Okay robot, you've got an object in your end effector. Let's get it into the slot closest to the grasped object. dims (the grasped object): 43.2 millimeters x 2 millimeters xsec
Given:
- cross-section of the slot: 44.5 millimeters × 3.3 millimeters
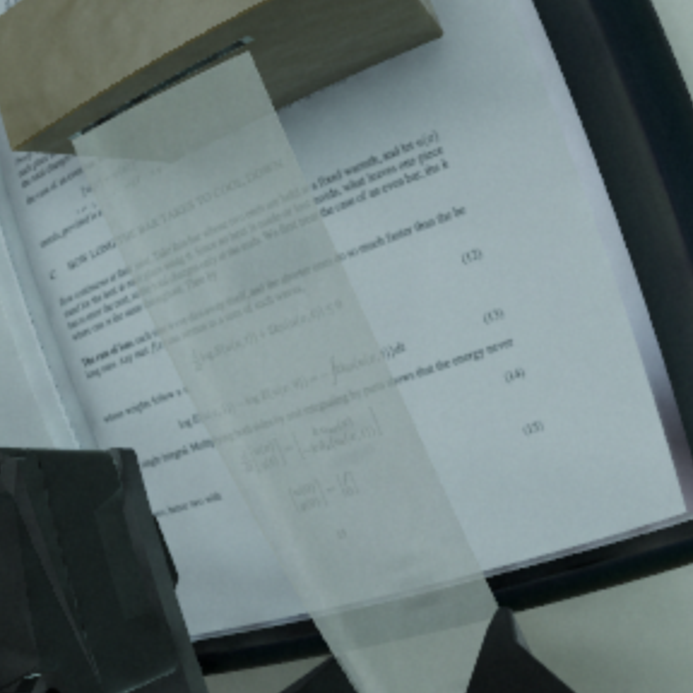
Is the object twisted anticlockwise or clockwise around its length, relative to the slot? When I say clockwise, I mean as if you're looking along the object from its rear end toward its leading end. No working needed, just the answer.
clockwise

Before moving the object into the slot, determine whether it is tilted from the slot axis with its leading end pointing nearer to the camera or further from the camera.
nearer

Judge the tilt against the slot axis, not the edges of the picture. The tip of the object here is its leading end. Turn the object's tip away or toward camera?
away

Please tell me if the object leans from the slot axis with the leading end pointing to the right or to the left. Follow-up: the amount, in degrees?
left, 4°

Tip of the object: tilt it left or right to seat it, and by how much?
Right by 4°
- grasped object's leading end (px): [157, 95]
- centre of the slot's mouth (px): [154, 89]
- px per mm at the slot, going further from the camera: 1.5
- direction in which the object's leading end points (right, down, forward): [-0.39, -0.89, -0.25]
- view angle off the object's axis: 78°
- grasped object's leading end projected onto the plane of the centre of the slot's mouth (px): [155, 89]
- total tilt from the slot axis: 8°
